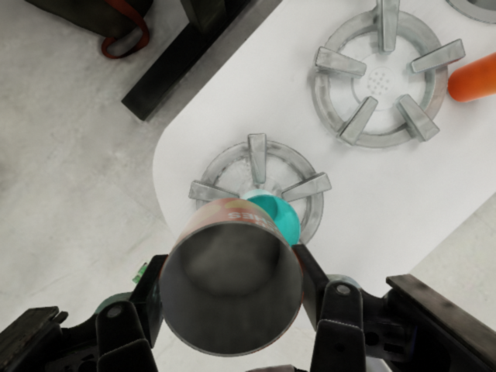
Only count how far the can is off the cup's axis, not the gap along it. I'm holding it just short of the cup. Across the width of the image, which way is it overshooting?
To the left.
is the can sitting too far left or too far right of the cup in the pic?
too far left
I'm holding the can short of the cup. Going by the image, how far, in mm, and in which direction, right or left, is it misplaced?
23.1 mm, left
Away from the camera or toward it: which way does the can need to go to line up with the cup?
toward
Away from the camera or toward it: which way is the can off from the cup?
away
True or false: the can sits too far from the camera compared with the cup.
True
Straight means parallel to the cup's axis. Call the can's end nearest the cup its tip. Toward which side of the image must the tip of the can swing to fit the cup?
Right
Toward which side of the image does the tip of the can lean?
Left
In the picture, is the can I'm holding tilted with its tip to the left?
Yes
